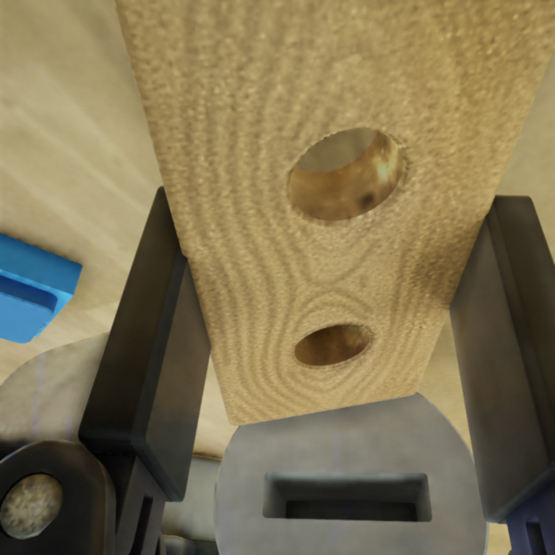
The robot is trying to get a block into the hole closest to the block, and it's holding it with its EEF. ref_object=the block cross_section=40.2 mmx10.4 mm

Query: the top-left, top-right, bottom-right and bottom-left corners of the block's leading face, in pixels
[225, 384], [401, 354], [416, 396], [230, 429]
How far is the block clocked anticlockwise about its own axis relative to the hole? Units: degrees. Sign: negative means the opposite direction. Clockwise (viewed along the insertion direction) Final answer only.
13
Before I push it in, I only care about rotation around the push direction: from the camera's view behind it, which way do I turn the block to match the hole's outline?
Clockwise
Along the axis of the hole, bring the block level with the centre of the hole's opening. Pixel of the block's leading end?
[329, 432]
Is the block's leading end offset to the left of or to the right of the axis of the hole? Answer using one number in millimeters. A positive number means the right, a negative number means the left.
-3
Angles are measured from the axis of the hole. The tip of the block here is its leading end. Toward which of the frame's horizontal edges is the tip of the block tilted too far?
Toward the bottom edge
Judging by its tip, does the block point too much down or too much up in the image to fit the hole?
down
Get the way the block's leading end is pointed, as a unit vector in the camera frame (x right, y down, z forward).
[0.04, 0.63, 0.78]
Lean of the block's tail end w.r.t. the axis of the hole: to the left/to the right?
Right
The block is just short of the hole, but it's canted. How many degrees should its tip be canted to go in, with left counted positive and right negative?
-7°
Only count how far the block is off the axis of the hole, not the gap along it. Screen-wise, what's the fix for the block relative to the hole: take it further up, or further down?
Take it further down on the screen.
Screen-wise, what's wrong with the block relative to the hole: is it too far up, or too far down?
It's too far up on the screen.
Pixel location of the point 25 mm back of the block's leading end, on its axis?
[323, 326]
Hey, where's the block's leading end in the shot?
[319, 390]
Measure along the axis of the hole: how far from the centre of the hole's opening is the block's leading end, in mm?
Can't tell exactly from nearly end-on: probably 25 to 40 mm. A side view would help.
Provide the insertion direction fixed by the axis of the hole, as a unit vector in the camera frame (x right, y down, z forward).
[0.15, 0.55, 0.82]
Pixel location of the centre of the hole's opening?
[344, 495]
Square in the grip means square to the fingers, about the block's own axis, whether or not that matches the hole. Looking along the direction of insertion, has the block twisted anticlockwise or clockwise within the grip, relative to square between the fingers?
anticlockwise
